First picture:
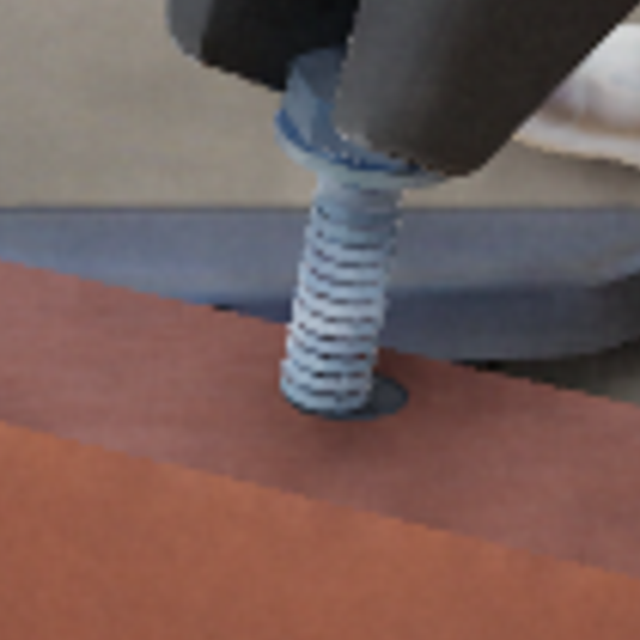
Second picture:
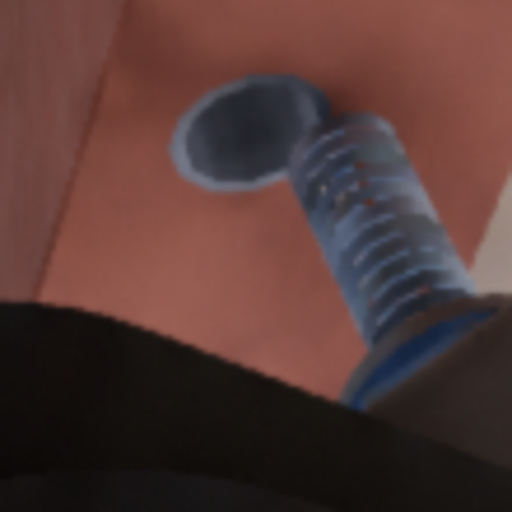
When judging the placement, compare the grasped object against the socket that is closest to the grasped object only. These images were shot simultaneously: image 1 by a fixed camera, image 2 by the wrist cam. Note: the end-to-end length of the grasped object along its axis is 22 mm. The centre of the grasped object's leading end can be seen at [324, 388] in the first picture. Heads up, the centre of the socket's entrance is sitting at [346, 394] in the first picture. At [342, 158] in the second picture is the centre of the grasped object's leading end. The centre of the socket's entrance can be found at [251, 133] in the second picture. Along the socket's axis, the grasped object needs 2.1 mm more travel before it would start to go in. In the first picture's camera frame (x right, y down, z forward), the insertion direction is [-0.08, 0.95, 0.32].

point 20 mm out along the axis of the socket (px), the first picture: [361, 102]
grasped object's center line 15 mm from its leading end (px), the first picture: [363, 176]
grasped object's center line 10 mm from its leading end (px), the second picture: [408, 292]
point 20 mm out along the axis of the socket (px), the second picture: [358, 459]
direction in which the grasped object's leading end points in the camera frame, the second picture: [-0.36, -0.50, 0.79]
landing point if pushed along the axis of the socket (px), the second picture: [331, 128]
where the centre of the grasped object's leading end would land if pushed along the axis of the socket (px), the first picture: [323, 418]

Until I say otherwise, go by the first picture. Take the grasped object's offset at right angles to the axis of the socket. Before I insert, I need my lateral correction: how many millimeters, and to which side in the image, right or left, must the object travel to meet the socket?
1.4 mm, right

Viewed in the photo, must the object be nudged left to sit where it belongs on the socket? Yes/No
No

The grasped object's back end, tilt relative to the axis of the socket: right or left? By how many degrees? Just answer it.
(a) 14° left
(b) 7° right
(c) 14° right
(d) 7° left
b

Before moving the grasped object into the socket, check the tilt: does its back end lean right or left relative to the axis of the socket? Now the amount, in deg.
right, 7°

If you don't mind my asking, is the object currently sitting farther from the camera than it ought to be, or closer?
closer

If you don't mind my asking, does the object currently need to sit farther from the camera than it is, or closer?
farther

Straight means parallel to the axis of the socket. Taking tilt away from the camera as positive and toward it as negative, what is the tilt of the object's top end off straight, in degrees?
-4°

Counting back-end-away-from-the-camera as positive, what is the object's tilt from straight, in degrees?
-4 degrees
